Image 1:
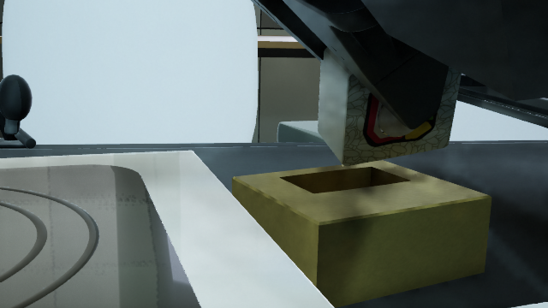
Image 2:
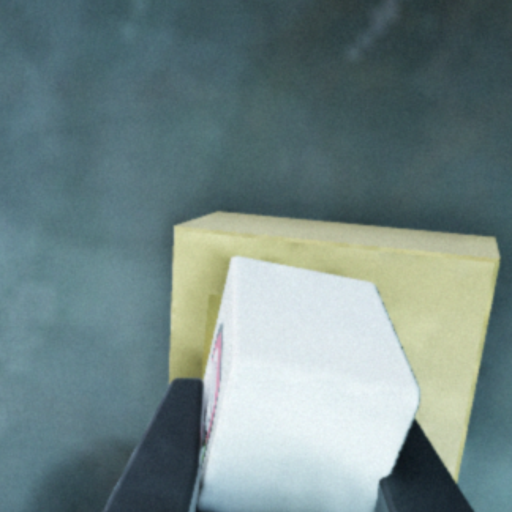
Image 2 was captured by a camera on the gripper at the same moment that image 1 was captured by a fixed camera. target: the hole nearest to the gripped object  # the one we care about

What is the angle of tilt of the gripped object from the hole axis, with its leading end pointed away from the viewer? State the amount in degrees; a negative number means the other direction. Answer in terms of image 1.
20
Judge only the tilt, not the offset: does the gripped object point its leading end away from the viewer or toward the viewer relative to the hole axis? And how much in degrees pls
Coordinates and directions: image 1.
Away, 20°
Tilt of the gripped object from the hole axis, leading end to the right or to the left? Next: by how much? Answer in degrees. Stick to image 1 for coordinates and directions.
Left, 2°
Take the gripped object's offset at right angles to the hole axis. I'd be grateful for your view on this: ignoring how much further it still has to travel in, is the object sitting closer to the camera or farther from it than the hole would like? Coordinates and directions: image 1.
farther
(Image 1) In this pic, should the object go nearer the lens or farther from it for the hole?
Nearer
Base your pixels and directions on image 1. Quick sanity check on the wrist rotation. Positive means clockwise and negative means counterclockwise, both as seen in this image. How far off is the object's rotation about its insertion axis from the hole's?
10°
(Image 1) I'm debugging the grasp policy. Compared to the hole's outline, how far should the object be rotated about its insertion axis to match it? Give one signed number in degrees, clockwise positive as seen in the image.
-10°
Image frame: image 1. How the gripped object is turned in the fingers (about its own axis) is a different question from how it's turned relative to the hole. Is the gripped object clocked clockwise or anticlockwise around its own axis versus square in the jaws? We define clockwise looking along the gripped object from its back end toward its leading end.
Clockwise
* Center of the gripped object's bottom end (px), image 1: (381, 141)
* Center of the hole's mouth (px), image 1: (345, 179)
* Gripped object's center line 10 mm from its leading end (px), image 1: (384, 113)
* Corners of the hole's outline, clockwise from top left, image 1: (277, 177), (370, 166), (412, 181), (314, 194)
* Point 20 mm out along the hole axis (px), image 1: (348, 116)
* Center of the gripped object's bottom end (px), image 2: (272, 375)
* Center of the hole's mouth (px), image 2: (260, 405)
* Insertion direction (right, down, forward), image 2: [0.32, -0.32, 0.89]
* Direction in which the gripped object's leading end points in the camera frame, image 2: [0.03, -0.52, 0.85]
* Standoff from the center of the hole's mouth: 12.4 mm
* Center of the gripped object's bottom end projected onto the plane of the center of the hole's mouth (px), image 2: (290, 352)
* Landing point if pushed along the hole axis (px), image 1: (379, 178)
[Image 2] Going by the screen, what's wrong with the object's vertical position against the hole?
It's high
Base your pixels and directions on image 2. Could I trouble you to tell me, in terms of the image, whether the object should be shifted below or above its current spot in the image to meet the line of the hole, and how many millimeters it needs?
Below, 10.0 mm
